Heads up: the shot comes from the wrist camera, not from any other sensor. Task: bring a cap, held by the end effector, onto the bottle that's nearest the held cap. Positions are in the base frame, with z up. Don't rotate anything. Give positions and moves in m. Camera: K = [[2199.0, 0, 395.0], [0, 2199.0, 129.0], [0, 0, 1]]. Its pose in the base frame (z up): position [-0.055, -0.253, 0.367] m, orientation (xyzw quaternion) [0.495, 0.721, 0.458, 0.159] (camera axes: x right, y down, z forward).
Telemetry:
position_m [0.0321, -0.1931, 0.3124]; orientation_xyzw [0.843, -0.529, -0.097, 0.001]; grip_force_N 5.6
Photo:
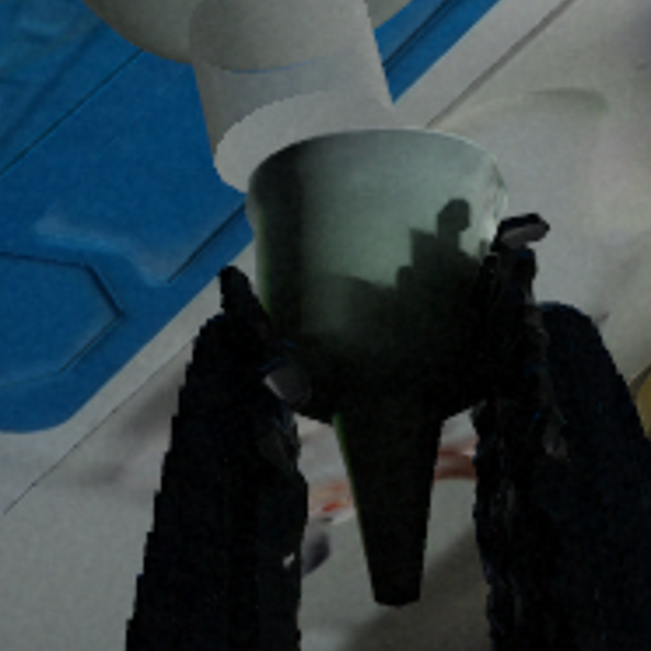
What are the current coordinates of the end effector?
[0.0321, -0.1931, 0.3124]
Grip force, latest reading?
5.6 N
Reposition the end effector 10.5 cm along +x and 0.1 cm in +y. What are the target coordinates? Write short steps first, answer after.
Now at [0.0321, -0.1931, 0.3124]
Move by [0.1050, 0.0010, 0.0000]
x: 0.0321 + 0.1050 = 0.1371
y: -0.1931 + 0.0010 = -0.1921
z: 0.3124 + 0.0000 = 0.3124
Answer: [0.1371, -0.1921, 0.3124]
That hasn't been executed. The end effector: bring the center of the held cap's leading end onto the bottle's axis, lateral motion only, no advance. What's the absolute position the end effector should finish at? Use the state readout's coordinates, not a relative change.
[0.0342, -0.1956, 0.3124]
